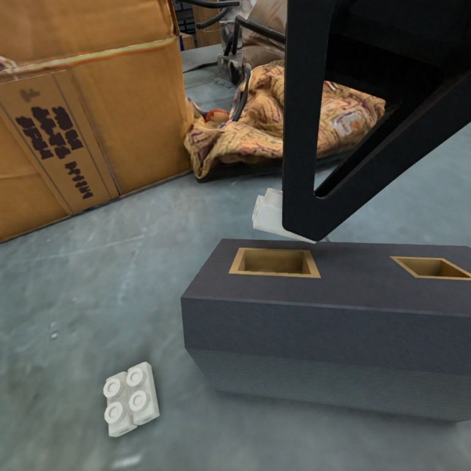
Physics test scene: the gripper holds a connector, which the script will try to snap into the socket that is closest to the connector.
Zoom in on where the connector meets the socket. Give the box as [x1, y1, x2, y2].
[200, 180, 350, 330]
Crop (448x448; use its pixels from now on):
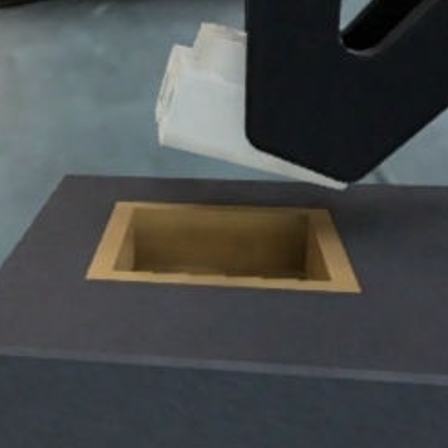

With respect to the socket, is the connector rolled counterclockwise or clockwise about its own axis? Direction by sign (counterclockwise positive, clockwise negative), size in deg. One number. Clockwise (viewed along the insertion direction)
7.1

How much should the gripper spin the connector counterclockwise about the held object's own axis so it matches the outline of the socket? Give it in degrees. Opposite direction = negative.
-7.1

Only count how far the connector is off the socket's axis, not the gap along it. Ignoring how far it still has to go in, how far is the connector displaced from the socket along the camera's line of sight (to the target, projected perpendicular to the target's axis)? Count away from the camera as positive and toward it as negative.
+10 mm

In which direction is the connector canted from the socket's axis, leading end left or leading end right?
Left

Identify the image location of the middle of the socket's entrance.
(219, 239)

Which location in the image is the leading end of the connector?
(240, 148)

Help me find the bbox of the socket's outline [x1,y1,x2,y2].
[112, 207, 331, 281]

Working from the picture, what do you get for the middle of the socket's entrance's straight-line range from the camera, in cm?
9.5 cm

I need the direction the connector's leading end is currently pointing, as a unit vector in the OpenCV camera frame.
[-0.24, 0.92, 0.30]

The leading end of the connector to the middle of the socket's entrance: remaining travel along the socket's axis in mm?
9 mm

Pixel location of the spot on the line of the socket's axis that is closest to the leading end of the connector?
(222, 168)

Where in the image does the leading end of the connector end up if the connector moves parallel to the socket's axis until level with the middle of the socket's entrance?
(238, 213)
